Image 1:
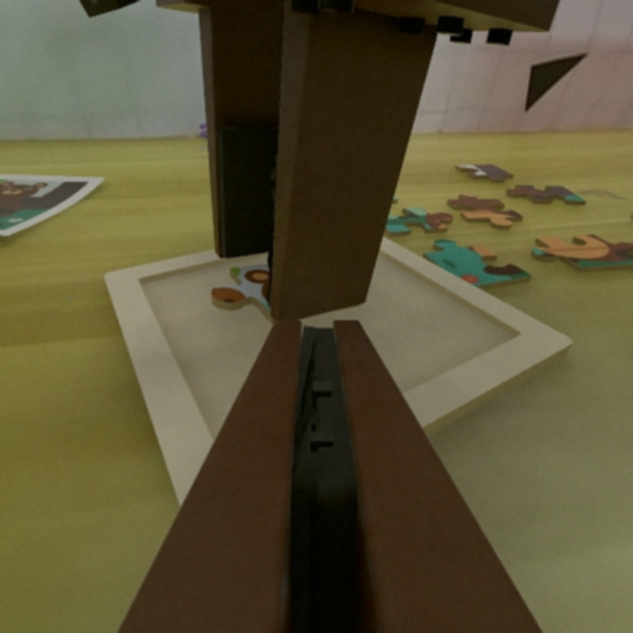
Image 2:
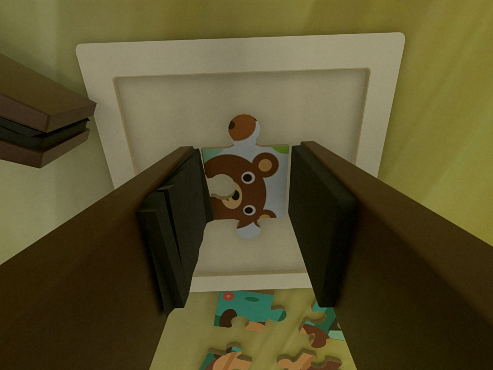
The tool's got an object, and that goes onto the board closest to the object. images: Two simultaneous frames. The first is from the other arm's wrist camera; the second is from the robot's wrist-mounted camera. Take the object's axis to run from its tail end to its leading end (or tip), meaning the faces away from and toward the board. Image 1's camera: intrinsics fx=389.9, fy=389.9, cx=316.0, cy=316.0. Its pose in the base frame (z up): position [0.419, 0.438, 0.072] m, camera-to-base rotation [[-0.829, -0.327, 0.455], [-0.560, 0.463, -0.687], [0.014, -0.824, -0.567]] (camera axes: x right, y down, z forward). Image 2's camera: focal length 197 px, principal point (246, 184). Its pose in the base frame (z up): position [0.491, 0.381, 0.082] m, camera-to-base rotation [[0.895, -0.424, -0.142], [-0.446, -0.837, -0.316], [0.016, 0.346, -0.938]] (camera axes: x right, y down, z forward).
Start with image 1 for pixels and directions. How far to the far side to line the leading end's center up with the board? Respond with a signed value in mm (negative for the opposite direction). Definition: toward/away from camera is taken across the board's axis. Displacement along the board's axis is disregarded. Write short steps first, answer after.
Image 1: leading end at (293, 290), board at (312, 309)
Image 2: leading end at (246, 183), board at (245, 190)
Let g be the gap along the axis, d the offset away from image 1's camera, and s the offset to the right in image 1
s ≈ -5.7 mm
In image 1 it looks 5.8 mm out along the axis: 0.83 g + 0.55 d + 0.02 s = 5.8
In image 2 it looks 0.4 mm across the axis (right is positive): 0.87 d - 0.49 s = 0.4
Solving: g = 8.9 mm, d = -2.8 mm
So: +2.8
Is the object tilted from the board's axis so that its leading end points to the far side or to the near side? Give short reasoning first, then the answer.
If it were straight, the object would be seen about 59° from end-on
It's seen about 62° from end-on
Its tail end leans 62 - 59 = 3° to the far side, so its leading end points to the near side
So: Near side
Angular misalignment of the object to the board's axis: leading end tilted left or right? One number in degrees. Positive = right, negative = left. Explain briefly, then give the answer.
Leading end at (293, 290)
10 mm back along its center line: (297, 259)
If it were straight, that would be at (292, 260)
The difference has a component of 4.2 px right
At about 3.49 px/mm, that's 4.2 / 3.49 = 1.2 mm
Its tail end leans asin(1.2 / 10) = 7° that way, so its leading end points left
So: -7
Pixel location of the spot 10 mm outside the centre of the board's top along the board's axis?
(312, 282)
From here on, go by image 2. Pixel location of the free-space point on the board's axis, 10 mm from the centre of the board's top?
(246, 200)
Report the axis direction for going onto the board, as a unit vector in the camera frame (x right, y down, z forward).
[-0.02, -0.35, 0.94]
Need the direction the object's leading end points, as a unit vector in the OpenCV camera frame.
[0.00, -0.46, 0.89]
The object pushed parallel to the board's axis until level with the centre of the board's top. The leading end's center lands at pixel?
(246, 176)
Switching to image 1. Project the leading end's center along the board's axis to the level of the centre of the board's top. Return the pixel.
(294, 314)
